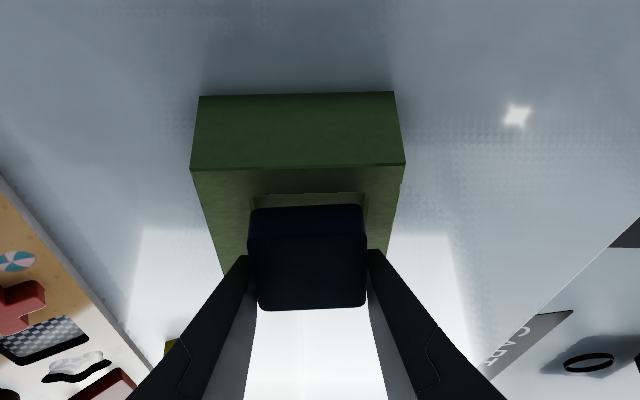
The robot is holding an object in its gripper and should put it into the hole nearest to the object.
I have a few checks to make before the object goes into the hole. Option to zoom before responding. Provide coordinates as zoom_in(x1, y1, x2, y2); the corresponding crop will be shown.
zoom_in(220, 130, 470, 380)
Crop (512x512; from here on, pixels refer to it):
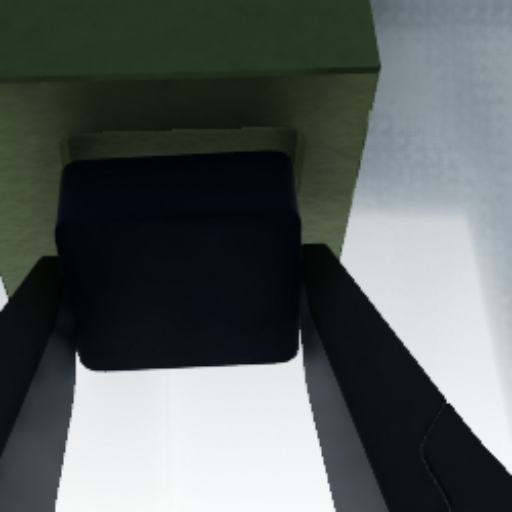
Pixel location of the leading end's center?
[183, 234]
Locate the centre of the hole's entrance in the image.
[184, 197]
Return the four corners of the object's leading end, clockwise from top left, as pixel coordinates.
[57, 158], [294, 146], [292, 301], [86, 311]
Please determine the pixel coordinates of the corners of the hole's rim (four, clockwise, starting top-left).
[56, 133], [308, 126], [291, 251], [79, 258]
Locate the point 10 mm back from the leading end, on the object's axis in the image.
[183, 287]
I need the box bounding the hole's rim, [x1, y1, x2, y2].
[56, 126, 308, 258]
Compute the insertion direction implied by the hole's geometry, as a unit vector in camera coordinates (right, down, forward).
[-0.04, -0.81, 0.58]
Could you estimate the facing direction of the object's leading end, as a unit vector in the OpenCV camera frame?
[-0.02, -0.66, 0.75]
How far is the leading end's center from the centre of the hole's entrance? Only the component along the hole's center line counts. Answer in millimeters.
6.1 mm
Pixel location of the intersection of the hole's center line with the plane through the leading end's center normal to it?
[185, 233]
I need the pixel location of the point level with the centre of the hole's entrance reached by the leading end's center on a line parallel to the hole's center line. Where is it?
[182, 199]
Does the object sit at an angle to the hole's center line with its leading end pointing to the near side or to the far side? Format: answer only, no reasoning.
Far side
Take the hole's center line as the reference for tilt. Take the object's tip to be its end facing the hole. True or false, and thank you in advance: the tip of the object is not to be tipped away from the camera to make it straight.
True
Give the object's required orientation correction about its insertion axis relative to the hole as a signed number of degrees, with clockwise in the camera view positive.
2°
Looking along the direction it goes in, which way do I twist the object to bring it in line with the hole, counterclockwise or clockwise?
Twist it 2° clockwise.
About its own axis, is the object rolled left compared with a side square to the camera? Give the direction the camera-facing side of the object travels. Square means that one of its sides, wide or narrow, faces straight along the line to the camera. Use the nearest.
Yes
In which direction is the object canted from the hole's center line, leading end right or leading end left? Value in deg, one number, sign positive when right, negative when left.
+1
